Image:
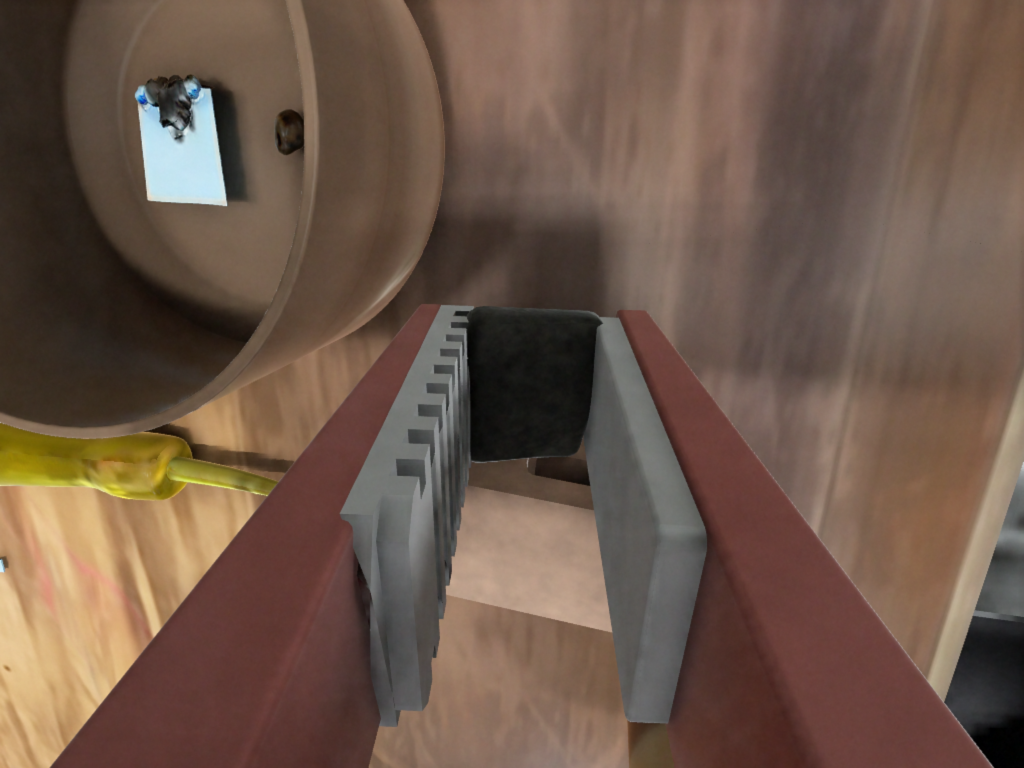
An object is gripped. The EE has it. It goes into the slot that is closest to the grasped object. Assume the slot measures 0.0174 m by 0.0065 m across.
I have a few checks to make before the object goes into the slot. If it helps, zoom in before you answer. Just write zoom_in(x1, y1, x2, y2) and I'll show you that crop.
zoom_in(350, 210, 840, 700)
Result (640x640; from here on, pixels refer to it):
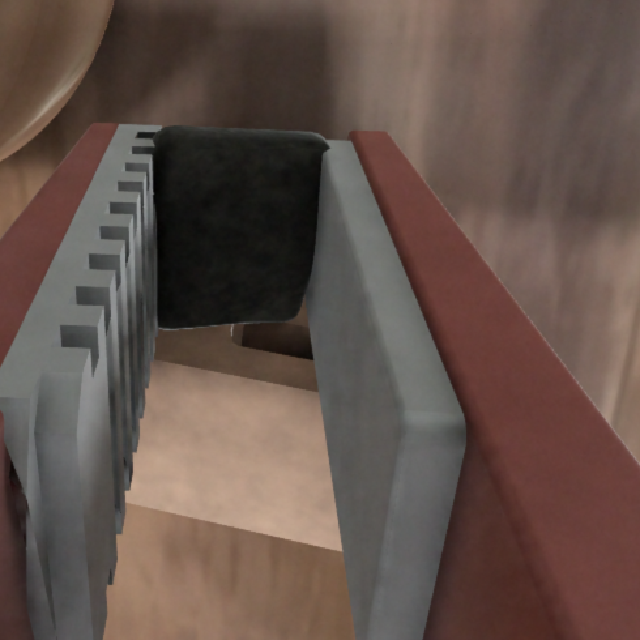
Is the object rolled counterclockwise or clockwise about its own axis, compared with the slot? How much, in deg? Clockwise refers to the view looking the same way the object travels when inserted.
20° counterclockwise
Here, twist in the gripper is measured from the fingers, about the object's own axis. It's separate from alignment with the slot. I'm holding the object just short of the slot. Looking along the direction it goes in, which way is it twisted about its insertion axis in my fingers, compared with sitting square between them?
Counterclockwise
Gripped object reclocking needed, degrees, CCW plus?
-11°
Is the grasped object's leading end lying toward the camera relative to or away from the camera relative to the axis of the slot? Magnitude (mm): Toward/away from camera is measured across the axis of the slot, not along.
12.2 mm toward
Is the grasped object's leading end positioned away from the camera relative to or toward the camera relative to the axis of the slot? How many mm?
12.2 mm toward
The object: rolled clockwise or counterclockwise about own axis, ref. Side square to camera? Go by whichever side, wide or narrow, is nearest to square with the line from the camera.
Counterclockwise
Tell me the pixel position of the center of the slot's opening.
(298, 341)
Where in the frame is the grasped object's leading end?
(224, 319)
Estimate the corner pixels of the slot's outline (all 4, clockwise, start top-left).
(235, 313), (368, 338), (367, 371), (226, 343)
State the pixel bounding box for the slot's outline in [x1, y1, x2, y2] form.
[226, 313, 368, 371]
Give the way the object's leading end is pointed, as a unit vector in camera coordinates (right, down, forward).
[-0.09, 0.85, 0.53]
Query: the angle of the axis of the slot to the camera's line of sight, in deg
52
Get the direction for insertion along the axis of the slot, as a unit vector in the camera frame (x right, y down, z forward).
[-0.08, 0.86, 0.51]
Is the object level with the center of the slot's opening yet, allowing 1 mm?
No
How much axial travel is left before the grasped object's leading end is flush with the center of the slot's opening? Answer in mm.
10.8 mm
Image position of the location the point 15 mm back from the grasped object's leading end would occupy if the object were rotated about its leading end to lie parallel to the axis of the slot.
(239, 193)
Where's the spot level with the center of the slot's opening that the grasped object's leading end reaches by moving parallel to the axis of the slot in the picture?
(215, 395)
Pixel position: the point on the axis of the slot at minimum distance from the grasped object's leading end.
(311, 269)
